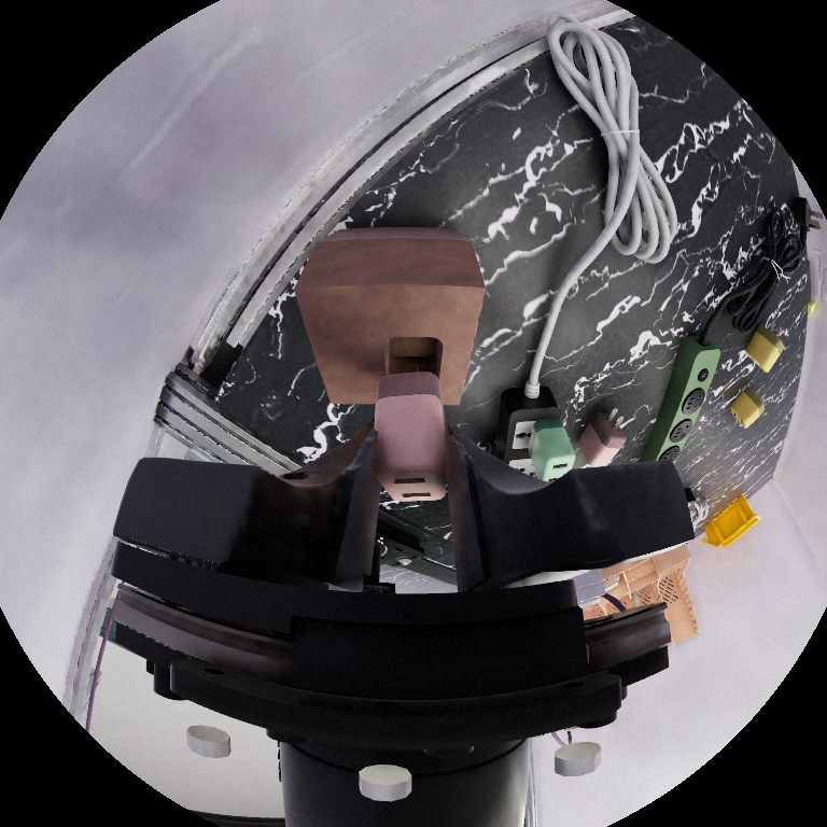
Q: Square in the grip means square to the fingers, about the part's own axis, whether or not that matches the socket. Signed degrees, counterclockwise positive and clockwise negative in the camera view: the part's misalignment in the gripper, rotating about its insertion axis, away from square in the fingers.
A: 8°

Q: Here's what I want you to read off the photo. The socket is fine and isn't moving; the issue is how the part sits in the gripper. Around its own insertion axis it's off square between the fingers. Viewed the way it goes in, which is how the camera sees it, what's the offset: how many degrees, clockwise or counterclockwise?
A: 8 degrees counterclockwise

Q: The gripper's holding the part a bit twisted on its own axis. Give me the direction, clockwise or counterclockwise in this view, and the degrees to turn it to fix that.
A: Clockwise, 8°

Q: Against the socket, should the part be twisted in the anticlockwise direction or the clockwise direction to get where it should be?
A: clockwise
